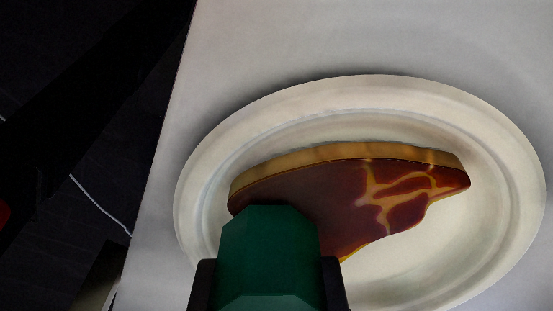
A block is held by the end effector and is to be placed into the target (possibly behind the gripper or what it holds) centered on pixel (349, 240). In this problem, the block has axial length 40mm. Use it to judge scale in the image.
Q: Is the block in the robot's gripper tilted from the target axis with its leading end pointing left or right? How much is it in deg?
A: 3.6 degrees left
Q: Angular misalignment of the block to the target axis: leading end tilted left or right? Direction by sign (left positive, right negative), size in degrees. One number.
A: +3.6
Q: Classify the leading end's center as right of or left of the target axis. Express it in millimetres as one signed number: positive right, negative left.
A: -33
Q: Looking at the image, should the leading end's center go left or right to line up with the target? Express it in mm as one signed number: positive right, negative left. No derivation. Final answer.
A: +33
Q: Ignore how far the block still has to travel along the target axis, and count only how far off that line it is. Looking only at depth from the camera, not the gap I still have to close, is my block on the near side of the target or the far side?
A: It's on the near side.
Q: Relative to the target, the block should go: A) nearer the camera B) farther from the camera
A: B
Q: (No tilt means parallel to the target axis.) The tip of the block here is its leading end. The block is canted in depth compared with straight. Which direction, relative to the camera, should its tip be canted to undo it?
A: Toward the camera
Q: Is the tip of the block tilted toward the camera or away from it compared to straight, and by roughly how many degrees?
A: Away from the camera, 5.6°
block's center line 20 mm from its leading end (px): (269,280)
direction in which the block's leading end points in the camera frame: [-0.01, -0.53, 0.85]
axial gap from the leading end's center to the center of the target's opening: 7 mm
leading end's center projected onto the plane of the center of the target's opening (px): (270,227)
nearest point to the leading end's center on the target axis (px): (351,253)
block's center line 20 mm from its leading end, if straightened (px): (266,283)
